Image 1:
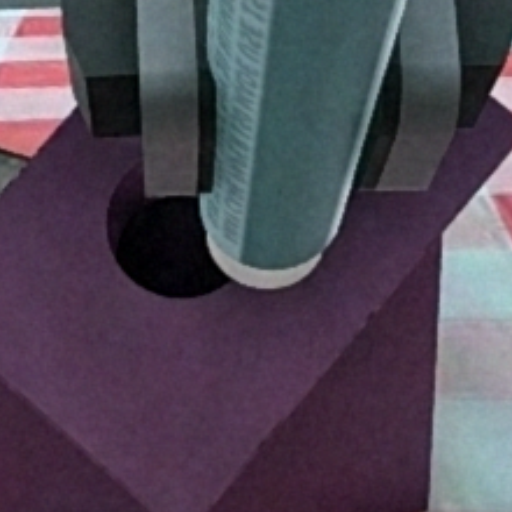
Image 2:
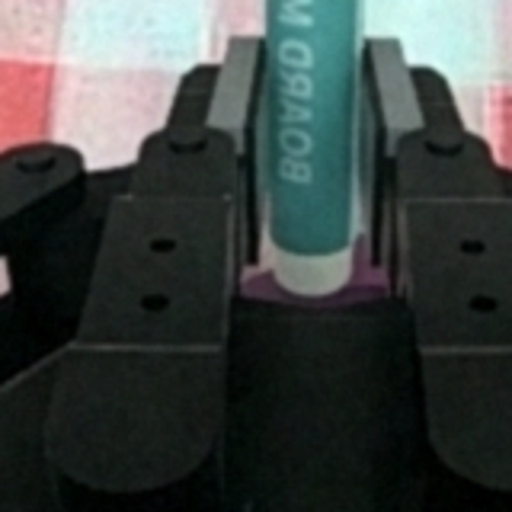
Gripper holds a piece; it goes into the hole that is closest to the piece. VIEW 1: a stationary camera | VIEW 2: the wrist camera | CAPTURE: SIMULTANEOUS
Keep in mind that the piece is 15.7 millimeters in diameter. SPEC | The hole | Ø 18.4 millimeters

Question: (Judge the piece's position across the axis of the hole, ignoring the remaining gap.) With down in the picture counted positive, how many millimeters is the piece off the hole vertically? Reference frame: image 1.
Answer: 2.2 mm
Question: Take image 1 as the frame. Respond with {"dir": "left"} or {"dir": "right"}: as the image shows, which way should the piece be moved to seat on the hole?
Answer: {"dir": "left"}
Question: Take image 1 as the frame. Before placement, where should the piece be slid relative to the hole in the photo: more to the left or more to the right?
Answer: It should be slid more to the left.
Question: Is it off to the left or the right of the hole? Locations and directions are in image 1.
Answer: right
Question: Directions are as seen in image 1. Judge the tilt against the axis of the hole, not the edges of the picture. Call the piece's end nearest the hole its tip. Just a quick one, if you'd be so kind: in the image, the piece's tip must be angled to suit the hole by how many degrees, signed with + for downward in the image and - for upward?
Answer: -13°
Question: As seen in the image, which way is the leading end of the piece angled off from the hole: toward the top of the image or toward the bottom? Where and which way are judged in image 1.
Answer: bottom
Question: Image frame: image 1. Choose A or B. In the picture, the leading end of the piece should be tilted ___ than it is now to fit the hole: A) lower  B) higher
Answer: B
